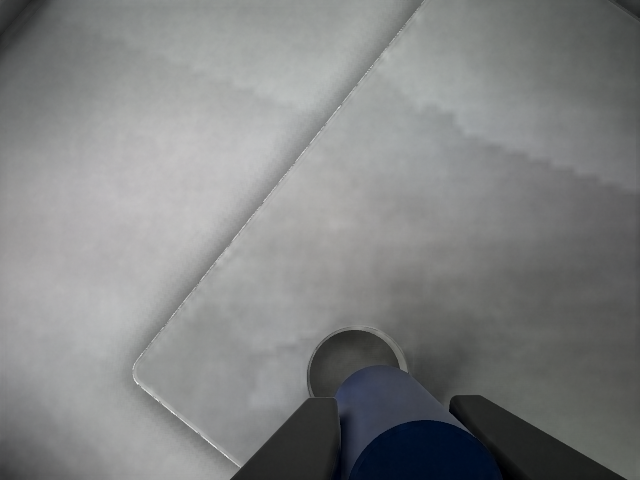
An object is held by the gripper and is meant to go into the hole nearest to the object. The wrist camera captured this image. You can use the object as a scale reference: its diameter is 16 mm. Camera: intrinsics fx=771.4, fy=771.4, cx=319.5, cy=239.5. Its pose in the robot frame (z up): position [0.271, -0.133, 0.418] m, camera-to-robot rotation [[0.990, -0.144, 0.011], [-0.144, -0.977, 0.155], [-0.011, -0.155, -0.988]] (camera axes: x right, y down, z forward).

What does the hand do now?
Tilt the object's rear end 6° up in the image, pivoting on its leading end. Move the object 0.0035 m left and 0.0059 m up in the image. Then guide it straight in.
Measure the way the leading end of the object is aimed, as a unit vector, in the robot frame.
[-0.01, 0.11, -0.99]
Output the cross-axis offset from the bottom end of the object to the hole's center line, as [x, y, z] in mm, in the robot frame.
[-2.7, 6.3, 0.0]
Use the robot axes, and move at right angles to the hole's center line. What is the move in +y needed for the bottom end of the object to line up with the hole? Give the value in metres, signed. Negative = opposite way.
0.0063
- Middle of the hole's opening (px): (357, 377)
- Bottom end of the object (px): (380, 414)
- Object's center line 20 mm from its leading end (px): (394, 440)
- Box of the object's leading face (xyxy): [331, 364, 429, 464]
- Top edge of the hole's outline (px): (357, 326)
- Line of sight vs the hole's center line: 2°
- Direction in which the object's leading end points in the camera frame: [-0.01, 0.05, 1.00]
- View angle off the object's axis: 11°
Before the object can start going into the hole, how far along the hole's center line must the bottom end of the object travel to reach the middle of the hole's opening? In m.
Hard to tell when looking along the axis: probably 0.0000 to 0.0070 m. A look from the side would help.
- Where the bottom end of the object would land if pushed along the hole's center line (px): (379, 413)
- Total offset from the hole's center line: 0.0069 m
